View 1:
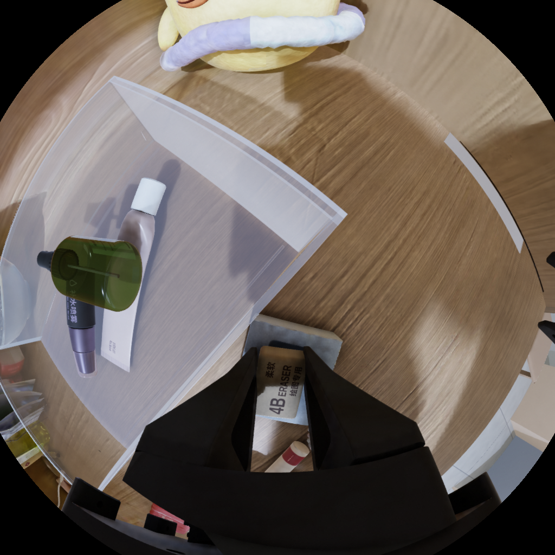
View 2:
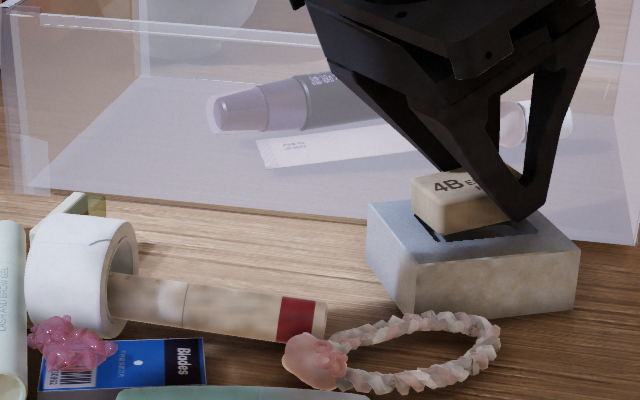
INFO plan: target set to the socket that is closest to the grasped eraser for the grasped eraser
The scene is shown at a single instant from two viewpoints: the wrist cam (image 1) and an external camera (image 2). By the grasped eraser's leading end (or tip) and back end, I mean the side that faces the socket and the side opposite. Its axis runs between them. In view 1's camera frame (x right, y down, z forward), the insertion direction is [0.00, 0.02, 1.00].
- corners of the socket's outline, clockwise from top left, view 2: (411, 213), (511, 204), (541, 233), (437, 243)
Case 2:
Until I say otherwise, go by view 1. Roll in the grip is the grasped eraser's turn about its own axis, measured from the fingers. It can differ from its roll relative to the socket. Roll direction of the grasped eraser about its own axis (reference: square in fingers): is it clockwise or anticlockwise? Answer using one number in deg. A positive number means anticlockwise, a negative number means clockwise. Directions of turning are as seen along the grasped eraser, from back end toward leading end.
-10
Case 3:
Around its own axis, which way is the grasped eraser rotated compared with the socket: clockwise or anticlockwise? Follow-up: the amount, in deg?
6° anticlockwise
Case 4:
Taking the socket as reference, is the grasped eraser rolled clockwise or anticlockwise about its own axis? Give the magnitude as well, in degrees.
6° anticlockwise
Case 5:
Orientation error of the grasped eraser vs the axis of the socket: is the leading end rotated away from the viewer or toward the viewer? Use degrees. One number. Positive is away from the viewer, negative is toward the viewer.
-4
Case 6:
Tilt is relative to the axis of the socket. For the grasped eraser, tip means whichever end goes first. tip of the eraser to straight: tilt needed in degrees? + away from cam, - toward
+4°
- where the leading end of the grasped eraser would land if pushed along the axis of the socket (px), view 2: (470, 220)
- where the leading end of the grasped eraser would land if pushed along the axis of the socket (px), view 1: (278, 376)
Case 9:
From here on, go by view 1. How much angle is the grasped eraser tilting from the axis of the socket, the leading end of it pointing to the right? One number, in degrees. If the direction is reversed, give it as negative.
1
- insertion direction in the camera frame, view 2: [-0.03, 0.92, 0.40]
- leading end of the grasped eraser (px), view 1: (278, 378)
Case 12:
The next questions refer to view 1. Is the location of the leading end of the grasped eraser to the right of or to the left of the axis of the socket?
left
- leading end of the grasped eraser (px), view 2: (471, 213)
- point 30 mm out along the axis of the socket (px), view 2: (482, 146)
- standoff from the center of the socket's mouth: 2.7 mm
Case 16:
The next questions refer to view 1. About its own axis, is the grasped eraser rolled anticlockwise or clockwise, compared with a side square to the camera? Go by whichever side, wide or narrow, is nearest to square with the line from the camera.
clockwise
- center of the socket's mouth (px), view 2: (475, 223)
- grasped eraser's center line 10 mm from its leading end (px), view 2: (471, 188)
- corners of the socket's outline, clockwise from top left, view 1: (270, 338), (315, 349), (295, 407), (253, 398)
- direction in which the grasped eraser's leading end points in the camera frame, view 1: [0.01, -0.05, 1.00]
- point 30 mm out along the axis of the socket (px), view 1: (285, 401)
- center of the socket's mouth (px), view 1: (283, 375)
